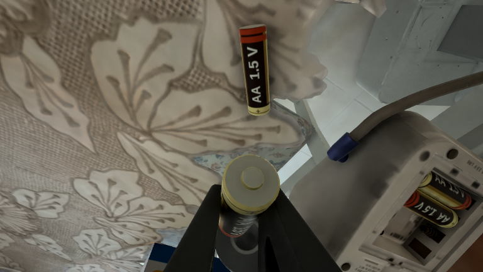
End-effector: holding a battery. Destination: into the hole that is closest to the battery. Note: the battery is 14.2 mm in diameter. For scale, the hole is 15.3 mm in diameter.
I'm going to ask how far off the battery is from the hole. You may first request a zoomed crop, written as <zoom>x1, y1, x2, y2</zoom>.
<zoom>140, 120, 280, 260</zoom>
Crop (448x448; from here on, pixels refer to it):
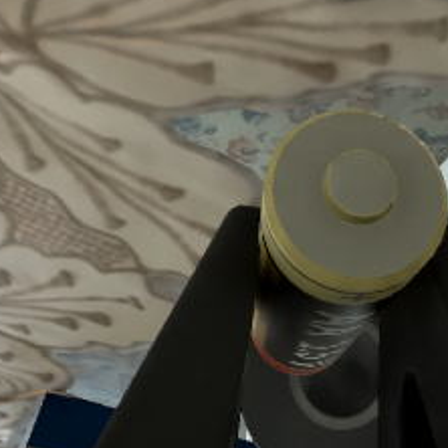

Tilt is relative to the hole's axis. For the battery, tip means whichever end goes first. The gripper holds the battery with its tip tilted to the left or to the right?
The tip is tilted to the left.

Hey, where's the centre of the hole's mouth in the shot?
(341, 368)

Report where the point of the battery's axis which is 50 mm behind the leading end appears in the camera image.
(362, 182)

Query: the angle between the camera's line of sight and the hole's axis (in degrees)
11 deg

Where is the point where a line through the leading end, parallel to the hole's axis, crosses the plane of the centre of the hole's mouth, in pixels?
(310, 365)

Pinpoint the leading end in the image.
(300, 319)

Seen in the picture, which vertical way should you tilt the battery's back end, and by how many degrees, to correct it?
Up, 4°

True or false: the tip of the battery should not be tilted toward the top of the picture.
True

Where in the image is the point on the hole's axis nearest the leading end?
(339, 322)

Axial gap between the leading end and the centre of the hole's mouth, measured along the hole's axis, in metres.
Hard to tell when looking along the axis: probably 0.0200 to 0.0330 m. A side view would settle it.

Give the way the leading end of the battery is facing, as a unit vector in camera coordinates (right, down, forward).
[-0.12, 0.56, 0.82]
